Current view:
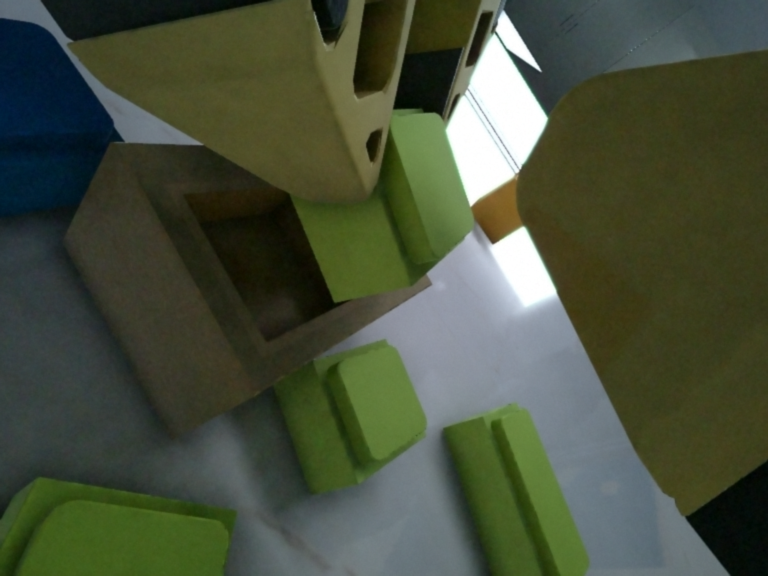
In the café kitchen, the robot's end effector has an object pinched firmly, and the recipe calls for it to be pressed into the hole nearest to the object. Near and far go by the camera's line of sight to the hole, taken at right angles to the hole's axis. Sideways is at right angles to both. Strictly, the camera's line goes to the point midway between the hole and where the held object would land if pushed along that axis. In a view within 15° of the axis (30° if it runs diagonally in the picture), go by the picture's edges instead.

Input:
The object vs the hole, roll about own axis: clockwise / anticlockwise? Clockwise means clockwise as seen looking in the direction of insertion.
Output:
Anticlockwise

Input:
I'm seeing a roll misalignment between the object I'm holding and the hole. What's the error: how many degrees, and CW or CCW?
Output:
7° CCW

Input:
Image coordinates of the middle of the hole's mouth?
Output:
(284, 251)

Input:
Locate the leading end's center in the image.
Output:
(347, 213)

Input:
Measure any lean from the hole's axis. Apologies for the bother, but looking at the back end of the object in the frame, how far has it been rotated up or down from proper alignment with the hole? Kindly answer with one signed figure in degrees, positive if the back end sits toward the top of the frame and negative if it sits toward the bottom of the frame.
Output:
-15°

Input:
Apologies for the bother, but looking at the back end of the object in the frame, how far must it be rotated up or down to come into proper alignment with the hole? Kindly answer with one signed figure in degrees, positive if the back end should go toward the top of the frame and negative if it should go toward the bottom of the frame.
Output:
+15°

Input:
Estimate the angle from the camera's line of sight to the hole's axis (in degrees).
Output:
47 degrees

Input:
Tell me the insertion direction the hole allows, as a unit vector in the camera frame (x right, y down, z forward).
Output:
[-0.70, 0.43, 0.57]

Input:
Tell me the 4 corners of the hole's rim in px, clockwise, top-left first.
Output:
(182, 194), (298, 184), (362, 294), (266, 342)

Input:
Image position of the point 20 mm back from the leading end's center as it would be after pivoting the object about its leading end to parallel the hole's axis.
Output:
(411, 160)

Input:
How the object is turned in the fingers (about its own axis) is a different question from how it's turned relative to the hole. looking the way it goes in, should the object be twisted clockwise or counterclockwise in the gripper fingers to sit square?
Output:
counterclockwise

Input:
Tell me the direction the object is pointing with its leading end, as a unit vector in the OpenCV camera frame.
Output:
[-0.81, 0.17, 0.56]

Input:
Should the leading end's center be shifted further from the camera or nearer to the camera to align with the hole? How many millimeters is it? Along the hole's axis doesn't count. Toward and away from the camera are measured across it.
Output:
Nearer, 12 mm

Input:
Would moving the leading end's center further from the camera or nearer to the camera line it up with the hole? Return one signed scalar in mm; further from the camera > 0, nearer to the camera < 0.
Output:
-12

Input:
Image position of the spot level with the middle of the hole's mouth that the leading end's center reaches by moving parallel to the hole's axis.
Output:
(318, 237)

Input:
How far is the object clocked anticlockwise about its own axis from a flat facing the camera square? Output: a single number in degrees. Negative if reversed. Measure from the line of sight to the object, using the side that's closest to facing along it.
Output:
1

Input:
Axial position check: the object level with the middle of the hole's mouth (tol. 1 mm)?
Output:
No

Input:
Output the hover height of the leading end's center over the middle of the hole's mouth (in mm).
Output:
11 mm
